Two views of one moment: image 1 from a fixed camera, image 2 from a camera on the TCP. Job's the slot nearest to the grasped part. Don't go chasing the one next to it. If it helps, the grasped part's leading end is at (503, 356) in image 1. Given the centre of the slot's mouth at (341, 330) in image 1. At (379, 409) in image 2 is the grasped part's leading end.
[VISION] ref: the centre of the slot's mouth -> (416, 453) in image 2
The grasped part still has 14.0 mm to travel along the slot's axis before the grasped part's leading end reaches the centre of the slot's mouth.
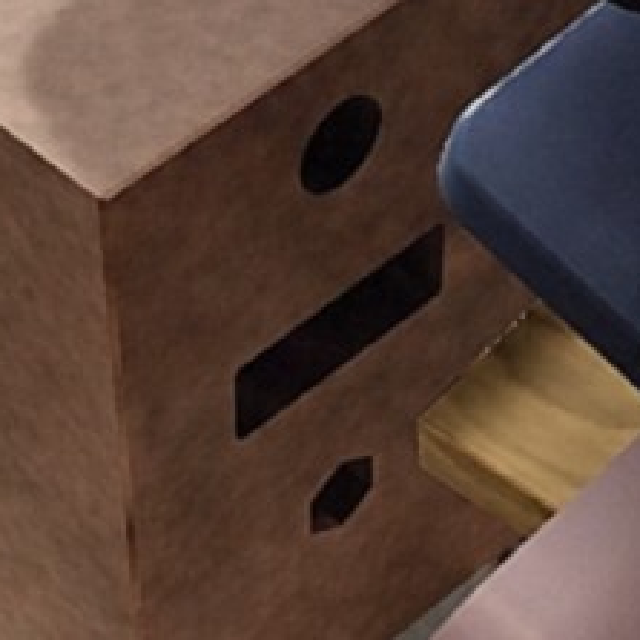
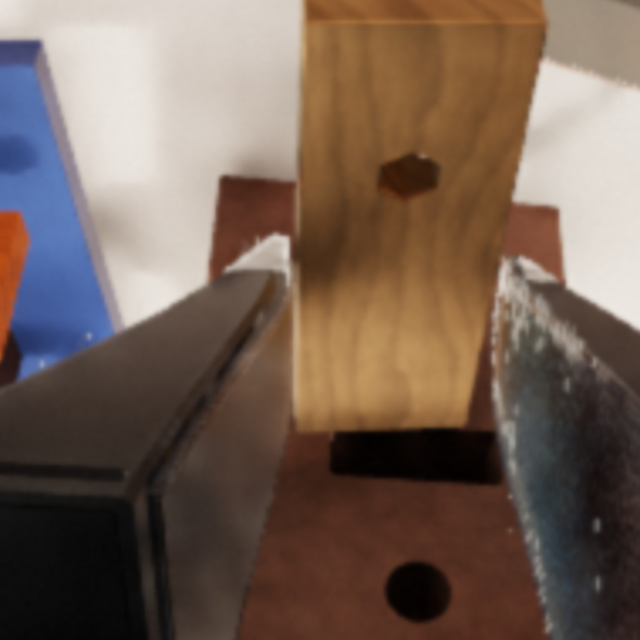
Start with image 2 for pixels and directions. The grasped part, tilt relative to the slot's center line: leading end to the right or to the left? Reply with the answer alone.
Right
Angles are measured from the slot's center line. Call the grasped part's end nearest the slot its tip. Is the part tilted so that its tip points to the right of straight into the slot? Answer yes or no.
yes
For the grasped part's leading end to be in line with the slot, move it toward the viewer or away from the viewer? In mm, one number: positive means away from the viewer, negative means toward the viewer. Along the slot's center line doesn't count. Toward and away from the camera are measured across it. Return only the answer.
+3
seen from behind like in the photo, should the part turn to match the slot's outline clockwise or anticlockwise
clockwise
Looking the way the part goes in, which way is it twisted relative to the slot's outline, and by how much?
Counterclockwise, 5°
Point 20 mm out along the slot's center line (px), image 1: (491, 441)
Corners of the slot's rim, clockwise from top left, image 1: (233, 372), (444, 218), (442, 292), (236, 444)
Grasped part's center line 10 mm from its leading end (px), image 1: (585, 409)
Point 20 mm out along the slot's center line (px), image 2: (435, 386)
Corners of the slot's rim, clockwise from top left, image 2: (331, 420), (500, 432), (503, 486), (329, 474)
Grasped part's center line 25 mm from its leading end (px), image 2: (389, 311)
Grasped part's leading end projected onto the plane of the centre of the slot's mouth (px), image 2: (369, 455)
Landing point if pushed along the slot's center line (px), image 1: (398, 281)
